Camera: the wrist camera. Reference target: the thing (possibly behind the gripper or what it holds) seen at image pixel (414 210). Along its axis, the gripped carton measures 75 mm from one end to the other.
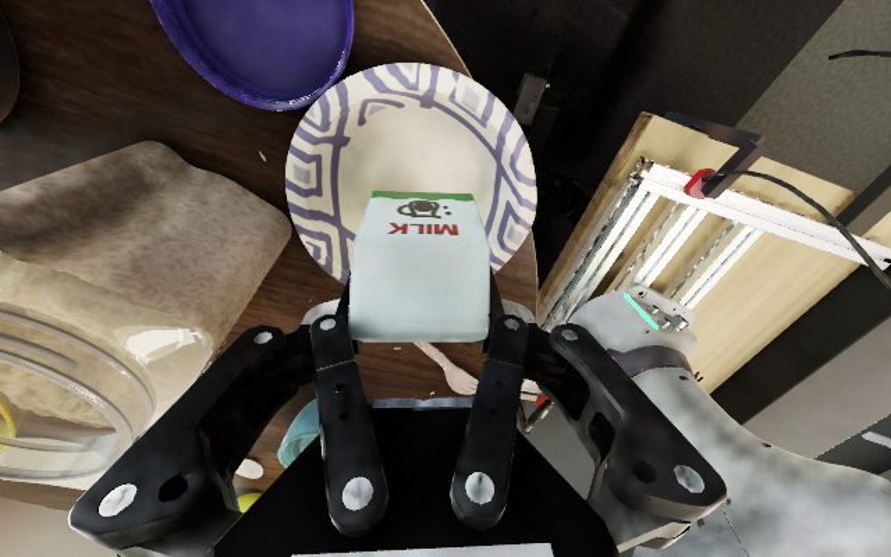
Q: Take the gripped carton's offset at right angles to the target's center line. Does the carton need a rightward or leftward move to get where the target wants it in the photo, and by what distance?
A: Leftward, 5.0 mm
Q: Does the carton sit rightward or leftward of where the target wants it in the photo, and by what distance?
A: Rightward, 5.0 mm
